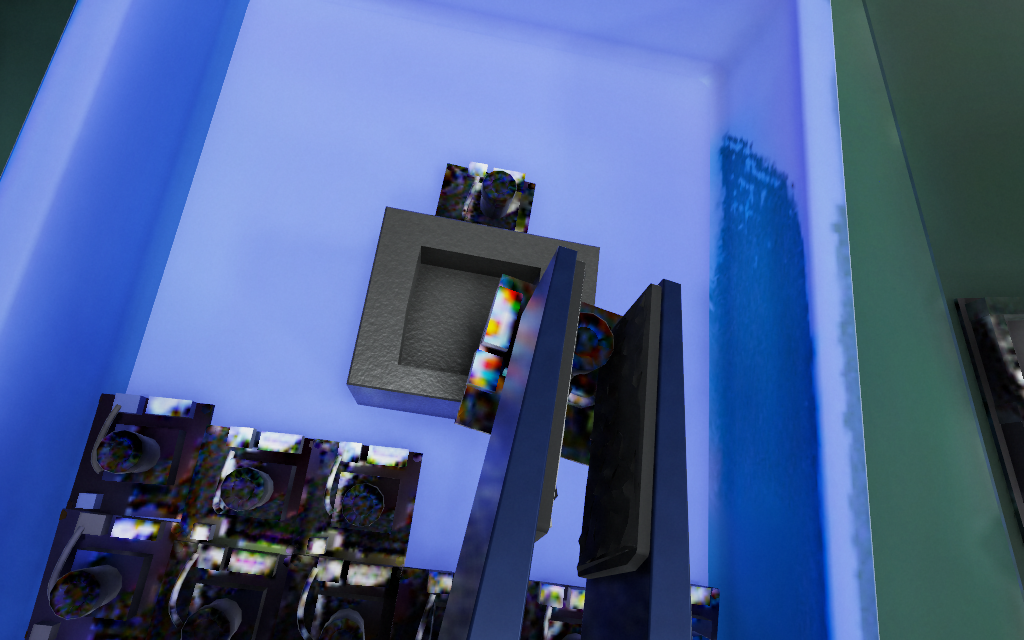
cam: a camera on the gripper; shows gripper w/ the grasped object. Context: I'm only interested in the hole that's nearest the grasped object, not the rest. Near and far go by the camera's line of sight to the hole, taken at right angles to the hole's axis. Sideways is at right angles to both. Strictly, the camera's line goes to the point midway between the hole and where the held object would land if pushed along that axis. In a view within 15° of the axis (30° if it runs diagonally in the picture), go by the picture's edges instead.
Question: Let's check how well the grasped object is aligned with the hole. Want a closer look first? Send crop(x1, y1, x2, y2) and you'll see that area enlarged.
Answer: crop(270, 90, 820, 640)
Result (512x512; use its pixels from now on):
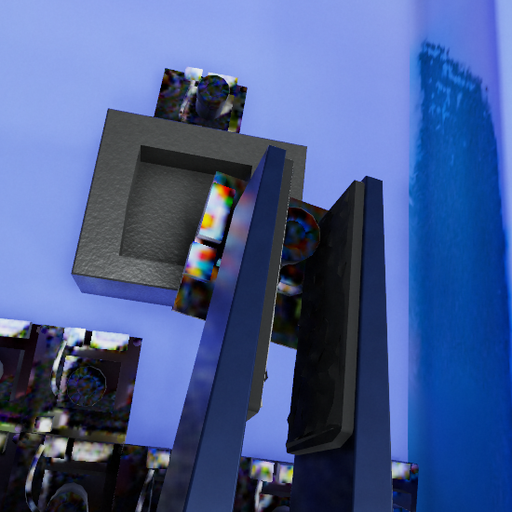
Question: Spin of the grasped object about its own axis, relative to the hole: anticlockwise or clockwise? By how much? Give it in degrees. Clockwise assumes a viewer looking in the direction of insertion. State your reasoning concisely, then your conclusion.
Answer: Across its bottom, its midline runs from (193, 240) to (327, 284)
Matched to the hole, that would run from (191, 250) to (329, 274)
So it's rolled about 8° clockwise
So: 8° clockwise
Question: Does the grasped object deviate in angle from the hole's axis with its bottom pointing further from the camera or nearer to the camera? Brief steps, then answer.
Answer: Bottom at (261, 262)
20 mm back along its center line: (284, 250)
If it were straight, that would be at (280, 244)
The difference has a component of 3.2 px nearer to the camera
At about 4.14 px/mm, that's 3.2 / 4.14 = 0.8 mm
Its back end leans asin(0.8 / 20) = 2° that way, so its bottom points further from the camera
So: Further
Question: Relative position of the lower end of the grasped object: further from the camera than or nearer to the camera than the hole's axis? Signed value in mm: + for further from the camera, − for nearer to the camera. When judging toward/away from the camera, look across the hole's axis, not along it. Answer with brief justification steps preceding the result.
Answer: Bottom at (261, 262), hole at (187, 208)
Gap along the axis ≈ 41.3 mm
Pushed straight in, it lands at (234, 288)
Its miss has a component of 46.7 px nearer to the camera
Scale that way ≈ 2.85 px/mm
Offset = 46.7 / 2.85 = 16.4 mm
So: -16.4
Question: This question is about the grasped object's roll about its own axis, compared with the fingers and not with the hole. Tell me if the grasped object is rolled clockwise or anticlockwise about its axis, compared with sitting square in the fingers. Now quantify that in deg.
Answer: 3° clockwise
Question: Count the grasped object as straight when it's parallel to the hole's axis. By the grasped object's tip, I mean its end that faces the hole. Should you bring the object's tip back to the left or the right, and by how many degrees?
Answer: The right, 4°
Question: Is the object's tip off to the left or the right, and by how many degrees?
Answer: The left, 4°
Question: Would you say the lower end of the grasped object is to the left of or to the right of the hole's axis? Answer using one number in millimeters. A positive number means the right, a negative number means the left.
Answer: 27.2
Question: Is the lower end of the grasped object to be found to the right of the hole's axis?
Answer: Yes
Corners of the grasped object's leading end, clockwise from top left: (214, 174), (343, 219), (310, 355), (171, 310)
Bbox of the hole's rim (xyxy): [116, 144, 252, 275]
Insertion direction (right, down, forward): [-0.16, 0.29, 0.94]
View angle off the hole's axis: 18°
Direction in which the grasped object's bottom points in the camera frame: [-0.19, 0.23, 0.95]
